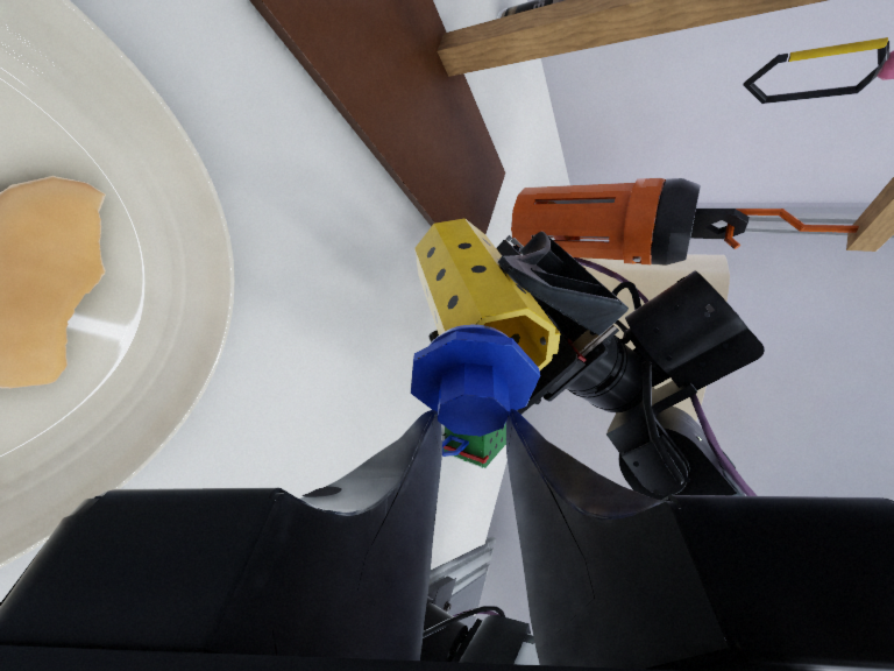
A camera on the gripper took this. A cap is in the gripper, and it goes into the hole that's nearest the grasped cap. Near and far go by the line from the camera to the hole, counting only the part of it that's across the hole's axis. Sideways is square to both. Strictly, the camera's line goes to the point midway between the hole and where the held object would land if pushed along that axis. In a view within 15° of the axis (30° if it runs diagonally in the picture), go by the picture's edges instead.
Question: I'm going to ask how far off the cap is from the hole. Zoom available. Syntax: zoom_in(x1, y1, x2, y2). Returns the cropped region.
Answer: zoom_in(310, 190, 650, 530)
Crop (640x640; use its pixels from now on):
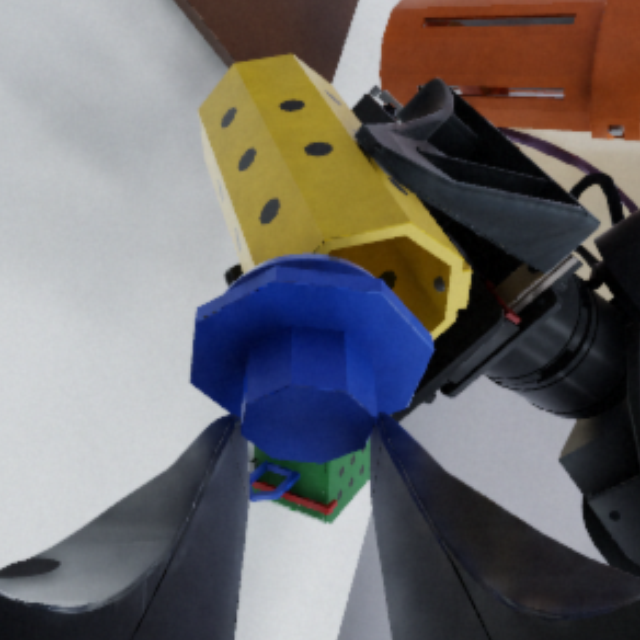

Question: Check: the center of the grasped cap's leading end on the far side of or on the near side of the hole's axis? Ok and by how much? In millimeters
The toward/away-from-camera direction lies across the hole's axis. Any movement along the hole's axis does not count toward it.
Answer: Near side, 13.9 mm

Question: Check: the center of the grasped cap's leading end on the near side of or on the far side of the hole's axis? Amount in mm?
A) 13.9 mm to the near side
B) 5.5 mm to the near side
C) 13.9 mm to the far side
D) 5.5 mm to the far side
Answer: A

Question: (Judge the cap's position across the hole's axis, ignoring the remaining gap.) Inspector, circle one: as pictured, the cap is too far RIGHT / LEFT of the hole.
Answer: Left

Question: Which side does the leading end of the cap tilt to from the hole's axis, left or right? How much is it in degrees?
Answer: Right, 16 degrees

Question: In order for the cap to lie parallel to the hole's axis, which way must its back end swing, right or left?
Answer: Right
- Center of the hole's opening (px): (366, 312)
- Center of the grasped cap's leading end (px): (306, 312)
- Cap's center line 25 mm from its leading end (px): (307, 409)
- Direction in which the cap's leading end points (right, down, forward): [0.05, -0.69, 0.72]
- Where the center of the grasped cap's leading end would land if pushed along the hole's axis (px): (299, 294)
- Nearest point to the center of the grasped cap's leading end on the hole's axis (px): (375, 329)
